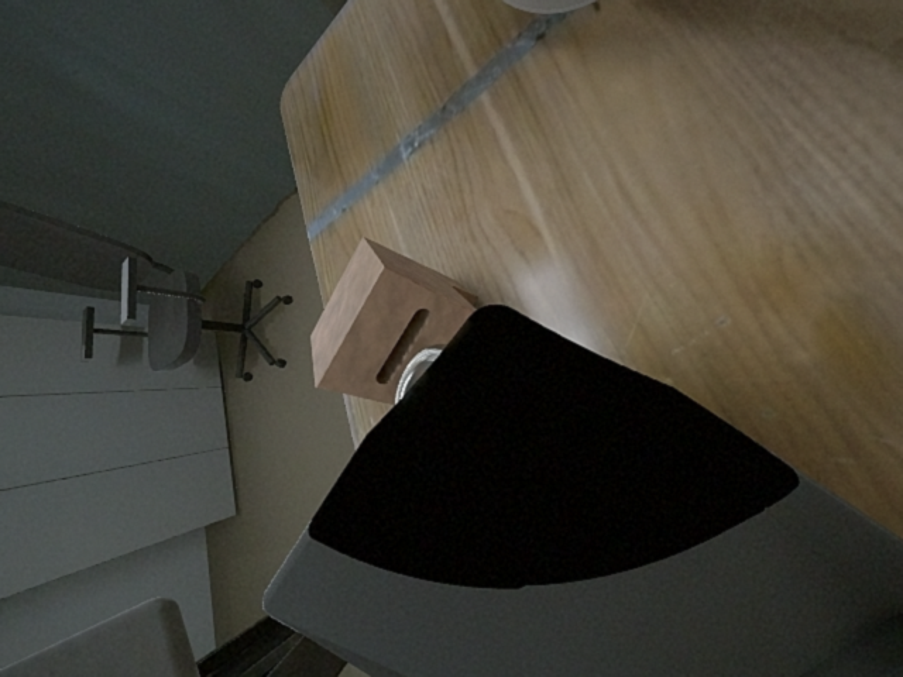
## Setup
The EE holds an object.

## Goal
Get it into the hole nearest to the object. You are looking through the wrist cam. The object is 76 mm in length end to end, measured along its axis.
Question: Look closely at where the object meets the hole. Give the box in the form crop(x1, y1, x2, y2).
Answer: crop(300, 250, 460, 410)
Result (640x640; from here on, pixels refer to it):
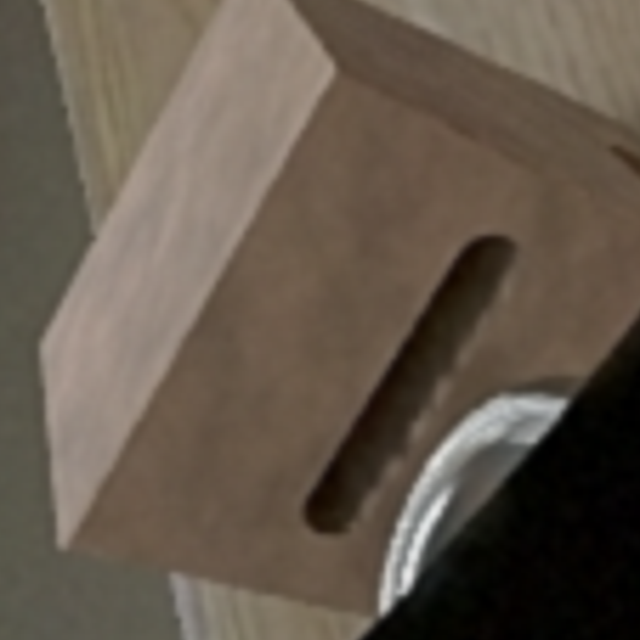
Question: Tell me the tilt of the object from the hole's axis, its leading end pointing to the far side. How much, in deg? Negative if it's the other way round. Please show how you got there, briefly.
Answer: Leading end at (447, 458)
10 mm back along its center line: (487, 521)
If it were straight, that would be at (478, 516)
The difference has a component of 10.0 px to the far side
At about 7.72 px/mm, that's 10.0 / 7.72 = 1.3 mm
Its back end leans asin(1.3 / 10) = 7° that way, so its leading end points to the near side
Answer: -7
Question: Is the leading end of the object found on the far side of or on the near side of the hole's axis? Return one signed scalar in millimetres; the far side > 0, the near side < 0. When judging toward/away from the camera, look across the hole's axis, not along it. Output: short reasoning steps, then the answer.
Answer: Leading end at (447, 458), hole at (411, 391)
Gap along the axis ≈ 19.3 mm
Pushed straight in, it lands at (397, 363)
Its miss has a component of 31.7 px to the near side
Scale that way ≈ 7.14 px/mm
Offset = 31.7 / 7.14 = 4.4 mm
Answer: -4.4
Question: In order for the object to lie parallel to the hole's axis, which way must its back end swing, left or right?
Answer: left
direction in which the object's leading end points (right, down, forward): [-0.47, -0.56, 0.68]
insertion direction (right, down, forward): [-0.39, -0.49, 0.78]
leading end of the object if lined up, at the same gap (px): (462, 487)
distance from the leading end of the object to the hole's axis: 4.4 mm
